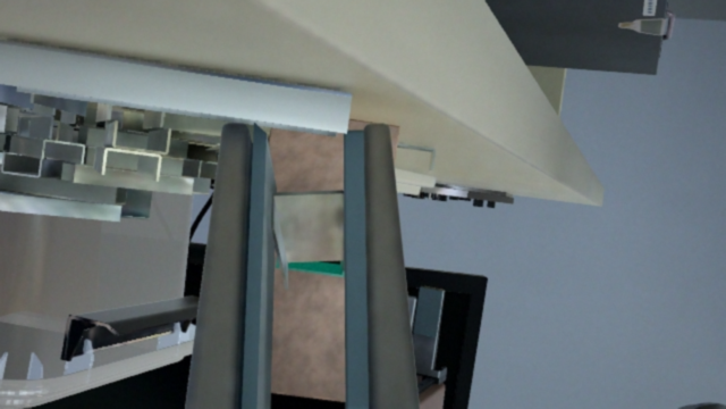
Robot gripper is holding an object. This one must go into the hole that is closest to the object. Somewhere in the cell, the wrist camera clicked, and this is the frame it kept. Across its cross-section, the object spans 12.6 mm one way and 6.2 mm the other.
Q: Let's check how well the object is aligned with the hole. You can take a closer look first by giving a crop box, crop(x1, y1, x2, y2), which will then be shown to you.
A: crop(190, 150, 430, 390)
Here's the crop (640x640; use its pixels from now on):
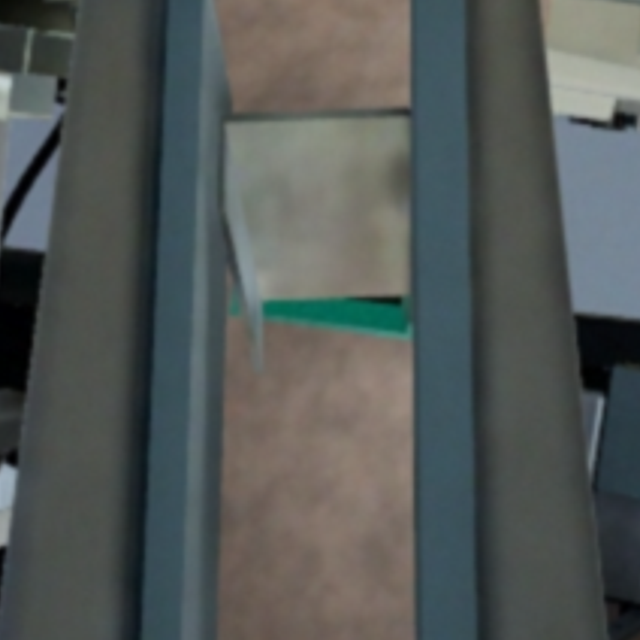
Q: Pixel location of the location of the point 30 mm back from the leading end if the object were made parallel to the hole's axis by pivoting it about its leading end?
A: x=335, y=385
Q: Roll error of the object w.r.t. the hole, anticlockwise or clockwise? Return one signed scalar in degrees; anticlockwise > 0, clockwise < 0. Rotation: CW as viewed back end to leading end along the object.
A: +10
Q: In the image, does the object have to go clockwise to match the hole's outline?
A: Yes.
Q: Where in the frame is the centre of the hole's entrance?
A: x=330, y=277
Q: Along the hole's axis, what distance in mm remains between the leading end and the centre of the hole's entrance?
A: Unclear from nearly end-on: probably 9 to 28 mm. A side view would help.
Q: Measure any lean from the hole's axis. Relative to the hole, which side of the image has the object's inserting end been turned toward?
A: Right
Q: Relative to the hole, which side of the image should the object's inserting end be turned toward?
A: Left
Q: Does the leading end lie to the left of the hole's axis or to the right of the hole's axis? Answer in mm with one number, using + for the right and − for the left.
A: +0.6
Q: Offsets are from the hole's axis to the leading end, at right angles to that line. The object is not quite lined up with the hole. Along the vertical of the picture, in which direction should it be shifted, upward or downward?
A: Upward
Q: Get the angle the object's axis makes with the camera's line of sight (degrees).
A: 17°
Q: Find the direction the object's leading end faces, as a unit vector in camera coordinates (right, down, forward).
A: [-0.02, 0.38, 0.93]
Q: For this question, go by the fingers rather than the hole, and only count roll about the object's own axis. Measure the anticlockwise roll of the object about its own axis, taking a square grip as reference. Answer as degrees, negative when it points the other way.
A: +2
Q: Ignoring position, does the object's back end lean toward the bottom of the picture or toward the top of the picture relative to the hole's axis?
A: up
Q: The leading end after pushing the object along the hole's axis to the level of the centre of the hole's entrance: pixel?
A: x=337, y=312
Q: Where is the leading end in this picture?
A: x=337, y=329
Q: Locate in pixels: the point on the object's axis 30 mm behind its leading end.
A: x=321, y=187
